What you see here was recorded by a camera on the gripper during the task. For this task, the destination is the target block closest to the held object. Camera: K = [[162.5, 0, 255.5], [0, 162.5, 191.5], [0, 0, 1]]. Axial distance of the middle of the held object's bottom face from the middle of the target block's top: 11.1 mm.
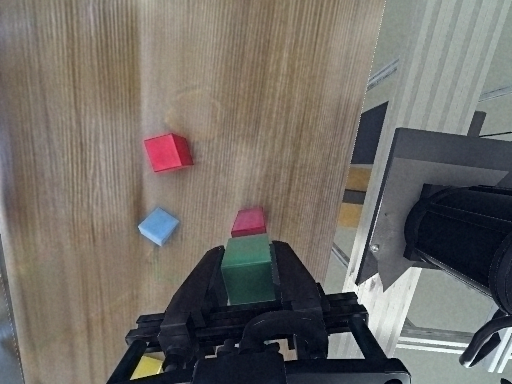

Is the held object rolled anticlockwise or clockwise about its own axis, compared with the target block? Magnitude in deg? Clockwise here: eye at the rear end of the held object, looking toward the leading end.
0°

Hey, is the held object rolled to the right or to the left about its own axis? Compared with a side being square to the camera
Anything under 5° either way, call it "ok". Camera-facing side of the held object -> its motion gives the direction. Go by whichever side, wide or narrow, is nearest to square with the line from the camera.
left

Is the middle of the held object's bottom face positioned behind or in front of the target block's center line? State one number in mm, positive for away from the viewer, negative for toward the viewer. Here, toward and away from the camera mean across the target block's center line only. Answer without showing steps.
-1

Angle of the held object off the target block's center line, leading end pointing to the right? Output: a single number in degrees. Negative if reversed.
-1

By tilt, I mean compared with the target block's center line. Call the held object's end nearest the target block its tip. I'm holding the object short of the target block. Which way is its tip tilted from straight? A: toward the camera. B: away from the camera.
A

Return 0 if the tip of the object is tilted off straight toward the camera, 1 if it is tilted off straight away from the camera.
0

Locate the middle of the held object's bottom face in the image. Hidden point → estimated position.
[250, 251]

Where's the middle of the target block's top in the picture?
[250, 245]

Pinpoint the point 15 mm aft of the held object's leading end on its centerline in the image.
[250, 266]

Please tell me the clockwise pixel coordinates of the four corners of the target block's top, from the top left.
[230, 231], [265, 226], [270, 259], [236, 264]

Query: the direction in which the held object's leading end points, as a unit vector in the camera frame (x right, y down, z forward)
[-0.01, -0.29, 0.96]

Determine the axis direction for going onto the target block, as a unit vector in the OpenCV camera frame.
[0.00, -0.18, 0.98]

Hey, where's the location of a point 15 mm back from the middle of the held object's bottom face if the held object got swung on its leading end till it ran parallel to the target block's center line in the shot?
[250, 264]

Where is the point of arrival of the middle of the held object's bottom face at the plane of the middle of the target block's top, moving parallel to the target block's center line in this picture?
[251, 244]

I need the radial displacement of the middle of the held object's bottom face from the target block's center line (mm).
1
